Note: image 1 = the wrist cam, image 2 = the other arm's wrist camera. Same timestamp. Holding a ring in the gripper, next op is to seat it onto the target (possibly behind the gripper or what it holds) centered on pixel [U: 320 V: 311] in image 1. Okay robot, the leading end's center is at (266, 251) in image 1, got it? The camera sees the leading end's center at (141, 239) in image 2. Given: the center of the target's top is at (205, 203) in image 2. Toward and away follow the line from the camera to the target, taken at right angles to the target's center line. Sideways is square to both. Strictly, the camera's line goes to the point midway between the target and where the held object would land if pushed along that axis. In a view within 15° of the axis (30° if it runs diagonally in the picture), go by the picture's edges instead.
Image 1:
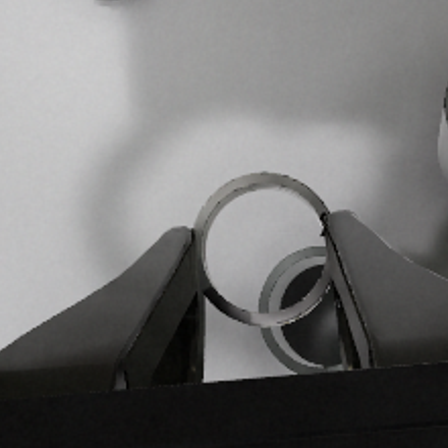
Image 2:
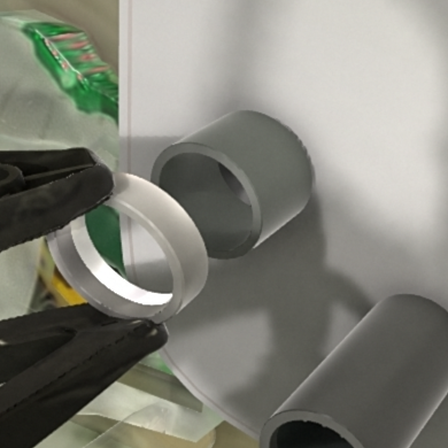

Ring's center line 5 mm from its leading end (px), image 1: (264, 248)
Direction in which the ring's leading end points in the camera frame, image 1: [0.04, 0.34, 0.94]
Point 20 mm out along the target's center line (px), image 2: (145, 242)
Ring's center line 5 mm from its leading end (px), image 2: (124, 253)
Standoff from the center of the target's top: 32.0 mm
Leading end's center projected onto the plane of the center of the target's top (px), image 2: (240, 175)
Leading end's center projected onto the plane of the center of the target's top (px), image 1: (284, 264)
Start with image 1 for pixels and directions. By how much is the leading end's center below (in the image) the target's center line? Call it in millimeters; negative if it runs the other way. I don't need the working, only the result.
-9.4
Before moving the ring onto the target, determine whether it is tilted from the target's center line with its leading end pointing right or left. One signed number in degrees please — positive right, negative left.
-4
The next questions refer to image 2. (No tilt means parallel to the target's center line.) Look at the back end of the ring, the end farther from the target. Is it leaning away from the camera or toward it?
Away
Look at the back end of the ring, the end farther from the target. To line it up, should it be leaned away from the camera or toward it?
Toward it
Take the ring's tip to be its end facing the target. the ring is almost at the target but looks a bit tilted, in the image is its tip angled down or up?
its tip is angled up.
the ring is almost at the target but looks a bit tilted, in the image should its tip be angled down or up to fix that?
its tip should be angled down.
